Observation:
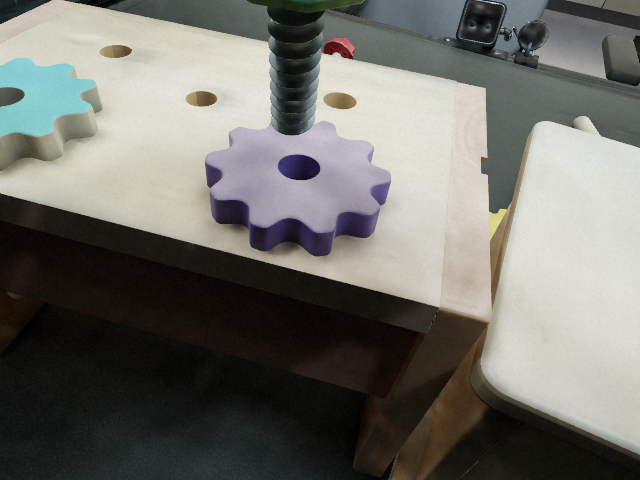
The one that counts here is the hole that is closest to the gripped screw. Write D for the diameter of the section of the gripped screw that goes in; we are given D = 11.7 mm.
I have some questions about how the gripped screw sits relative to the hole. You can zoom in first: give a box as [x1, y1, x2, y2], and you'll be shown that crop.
[150, 0, 420, 270]
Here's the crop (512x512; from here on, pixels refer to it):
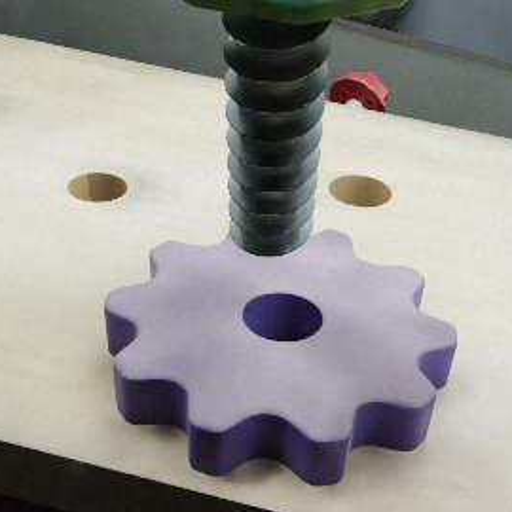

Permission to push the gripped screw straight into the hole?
Not yet. Swing the gripped screw's tail end 17 degrees farther from the camera, pivoting on its bottom. Move the gripped screw 3 mm right and 2 mm closer to the camera. Then guide it straight in.
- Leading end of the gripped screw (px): (266, 233)
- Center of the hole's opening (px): (282, 315)
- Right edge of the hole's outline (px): (323, 319)
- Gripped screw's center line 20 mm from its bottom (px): (269, 119)
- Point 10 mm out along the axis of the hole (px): (287, 258)
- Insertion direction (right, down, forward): [-0.10, 0.69, 0.72]
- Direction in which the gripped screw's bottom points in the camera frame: [-0.08, 0.45, 0.89]

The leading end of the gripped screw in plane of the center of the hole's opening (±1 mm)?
No
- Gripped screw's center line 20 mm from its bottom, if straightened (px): (274, 91)
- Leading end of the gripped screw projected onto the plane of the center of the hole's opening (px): (262, 304)
